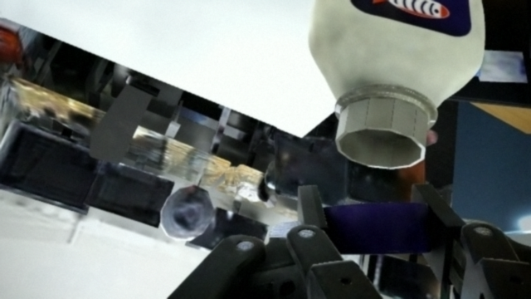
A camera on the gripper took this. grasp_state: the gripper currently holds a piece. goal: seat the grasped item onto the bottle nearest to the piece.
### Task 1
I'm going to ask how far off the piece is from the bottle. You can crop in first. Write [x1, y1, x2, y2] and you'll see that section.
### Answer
[270, 80, 460, 270]
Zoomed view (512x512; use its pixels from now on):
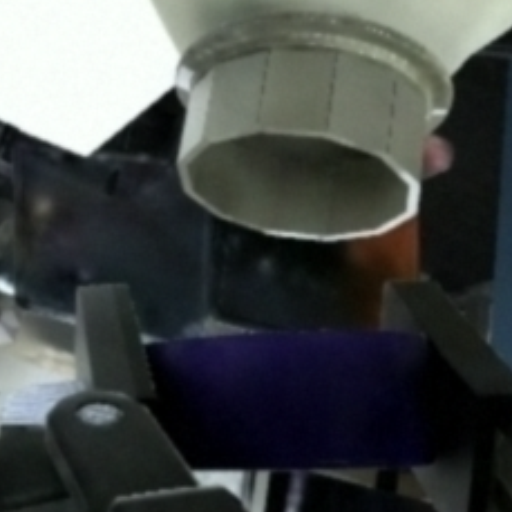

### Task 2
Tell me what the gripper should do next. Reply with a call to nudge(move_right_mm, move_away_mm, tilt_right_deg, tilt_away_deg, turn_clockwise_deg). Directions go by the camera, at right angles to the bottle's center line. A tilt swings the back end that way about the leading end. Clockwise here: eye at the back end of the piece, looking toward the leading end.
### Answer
nudge(0.4, 0.1, -12, -14, 0)
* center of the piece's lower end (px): (269, 342)
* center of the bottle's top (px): (295, 188)
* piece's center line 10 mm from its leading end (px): (275, 415)
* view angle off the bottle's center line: 63 degrees
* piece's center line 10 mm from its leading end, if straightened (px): (259, 411)
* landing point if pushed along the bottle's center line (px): (292, 188)
